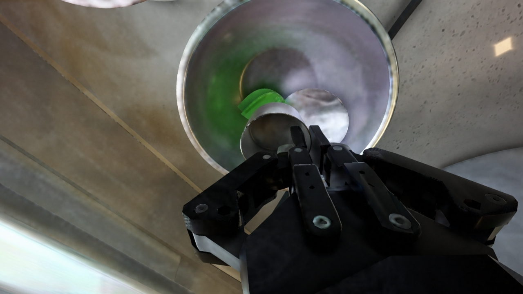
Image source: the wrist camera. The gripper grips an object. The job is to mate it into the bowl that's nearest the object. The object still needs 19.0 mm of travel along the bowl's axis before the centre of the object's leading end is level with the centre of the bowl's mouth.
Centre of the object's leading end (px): (275, 127)
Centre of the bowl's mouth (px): (285, 113)
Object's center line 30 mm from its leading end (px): (277, 145)
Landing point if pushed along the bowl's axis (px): (274, 118)

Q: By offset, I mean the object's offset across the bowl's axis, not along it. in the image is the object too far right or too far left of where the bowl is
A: too far left

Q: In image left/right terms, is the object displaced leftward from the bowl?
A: Yes

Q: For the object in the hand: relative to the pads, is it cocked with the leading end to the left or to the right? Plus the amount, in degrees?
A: Right, 1 degree

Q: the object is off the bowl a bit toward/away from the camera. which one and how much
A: away, 2.7 mm

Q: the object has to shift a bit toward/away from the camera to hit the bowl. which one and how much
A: toward, 2.7 mm

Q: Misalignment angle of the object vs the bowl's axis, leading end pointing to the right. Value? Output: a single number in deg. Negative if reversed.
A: -1
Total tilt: 1 degree
